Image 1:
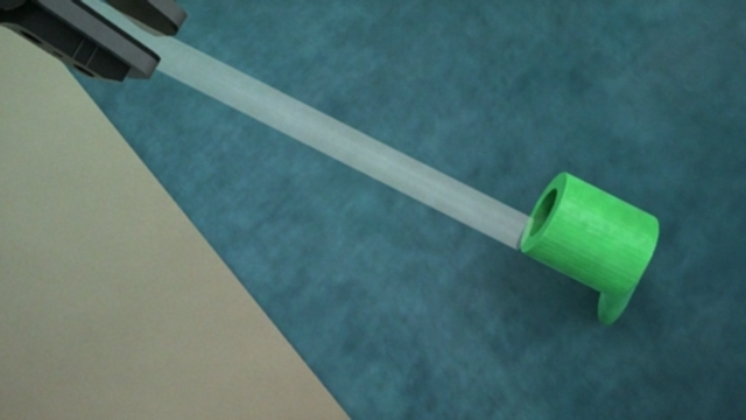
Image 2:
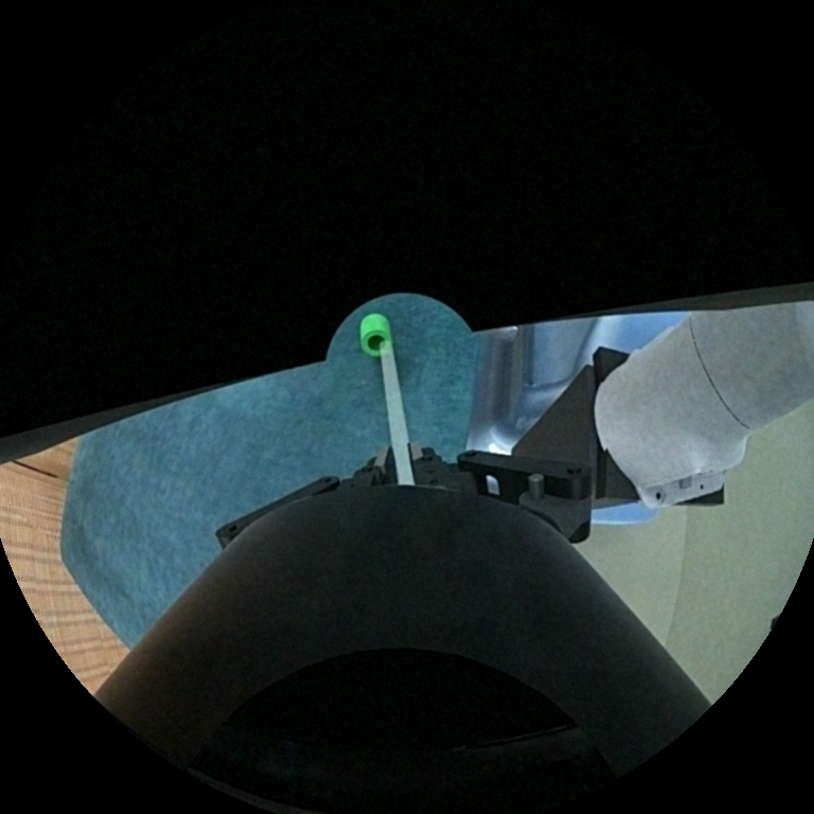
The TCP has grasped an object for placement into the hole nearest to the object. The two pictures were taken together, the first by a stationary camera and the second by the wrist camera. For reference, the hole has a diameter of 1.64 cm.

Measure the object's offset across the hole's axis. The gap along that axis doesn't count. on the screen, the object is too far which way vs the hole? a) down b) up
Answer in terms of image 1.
a
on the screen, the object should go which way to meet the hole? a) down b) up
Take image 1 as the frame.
b
